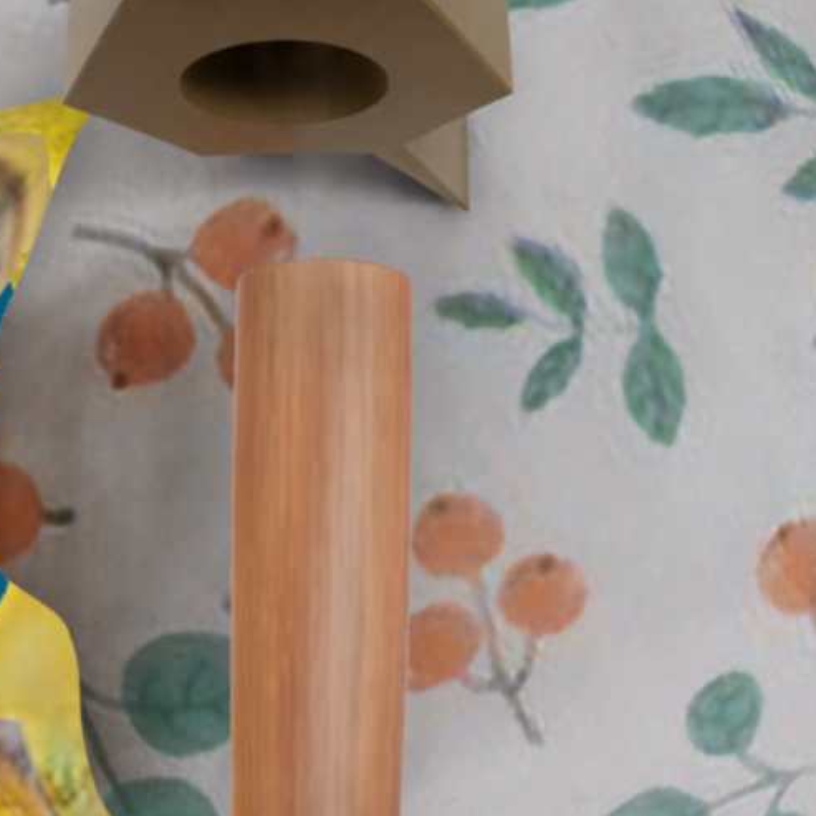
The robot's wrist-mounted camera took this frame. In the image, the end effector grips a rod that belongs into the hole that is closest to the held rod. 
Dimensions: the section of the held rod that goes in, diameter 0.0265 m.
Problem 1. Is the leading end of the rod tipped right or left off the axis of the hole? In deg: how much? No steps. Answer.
0 degrees
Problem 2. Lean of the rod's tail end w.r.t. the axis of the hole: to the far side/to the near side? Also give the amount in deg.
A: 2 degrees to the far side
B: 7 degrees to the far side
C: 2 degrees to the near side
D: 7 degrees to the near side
C
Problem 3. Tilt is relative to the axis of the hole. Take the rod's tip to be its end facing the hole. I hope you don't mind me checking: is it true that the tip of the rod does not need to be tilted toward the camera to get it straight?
No
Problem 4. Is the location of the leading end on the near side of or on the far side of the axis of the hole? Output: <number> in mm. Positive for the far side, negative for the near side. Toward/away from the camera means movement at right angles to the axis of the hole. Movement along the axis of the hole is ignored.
+2.5
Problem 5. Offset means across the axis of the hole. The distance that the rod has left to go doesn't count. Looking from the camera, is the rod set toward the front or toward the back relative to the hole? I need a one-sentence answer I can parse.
It is set toward the back.
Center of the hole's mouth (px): (284, 86)
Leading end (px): (325, 281)
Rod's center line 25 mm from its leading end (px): (324, 441)
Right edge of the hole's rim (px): (389, 88)
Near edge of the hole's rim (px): (281, 38)
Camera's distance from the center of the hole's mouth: 13.9 cm
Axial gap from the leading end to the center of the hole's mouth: 32.9 mm
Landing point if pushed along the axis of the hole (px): (324, 93)
